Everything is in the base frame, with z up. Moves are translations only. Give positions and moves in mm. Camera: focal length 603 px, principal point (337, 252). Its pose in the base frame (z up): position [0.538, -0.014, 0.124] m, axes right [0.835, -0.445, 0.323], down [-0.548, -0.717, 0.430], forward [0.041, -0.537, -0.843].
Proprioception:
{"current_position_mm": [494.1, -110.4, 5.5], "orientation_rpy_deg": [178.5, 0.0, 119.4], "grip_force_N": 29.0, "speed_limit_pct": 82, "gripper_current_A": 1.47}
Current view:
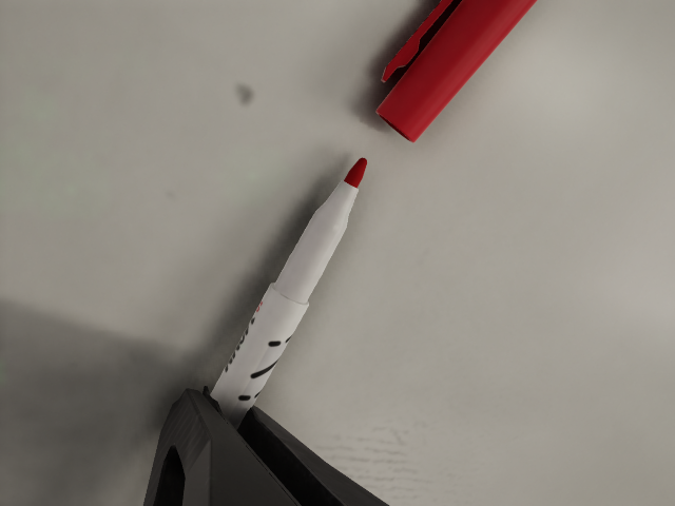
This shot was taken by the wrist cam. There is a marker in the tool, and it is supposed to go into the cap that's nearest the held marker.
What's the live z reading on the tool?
5.5
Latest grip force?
29.0 N
